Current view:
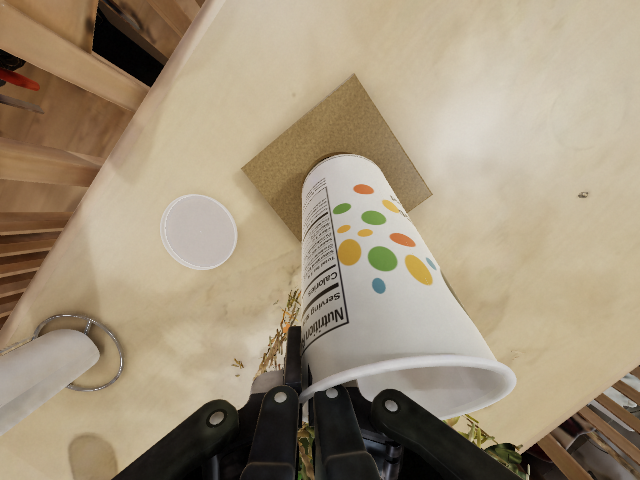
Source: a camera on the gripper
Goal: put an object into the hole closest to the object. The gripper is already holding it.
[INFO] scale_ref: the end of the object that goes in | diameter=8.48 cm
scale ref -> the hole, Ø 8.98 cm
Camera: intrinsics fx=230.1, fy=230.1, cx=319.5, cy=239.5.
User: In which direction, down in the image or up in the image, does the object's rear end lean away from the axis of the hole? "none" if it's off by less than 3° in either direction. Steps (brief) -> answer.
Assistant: Leading end at (344, 196)
50 mm back along its center line: (352, 227)
If it were straight, that would be at (351, 198)
The difference has a component of 29.9 px down in the image
At about 1.26 px/mm, that's 29.9 / 1.26 = 23.7 mm
Its rear end leans asin(23.7 / 50) = 28° that way, so its leading end points up in the image
Answer: down

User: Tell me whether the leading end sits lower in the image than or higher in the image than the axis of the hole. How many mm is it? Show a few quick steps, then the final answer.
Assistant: Leading end at (344, 196), hole at (340, 194)
Gap along the axis ≈ 27.0 mm
Pushed straight in, it lands at (341, 195)
Its miss has a component of 1.0 px down in the image
Scale that way ≈ 0.93 px/mm
Offset = 1.0 / 0.93 = 1.1 mm
Answer: 1.1 mm lower

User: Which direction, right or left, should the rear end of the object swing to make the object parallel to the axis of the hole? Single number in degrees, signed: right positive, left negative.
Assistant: -3

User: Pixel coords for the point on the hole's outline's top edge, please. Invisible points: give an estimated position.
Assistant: (341, 151)
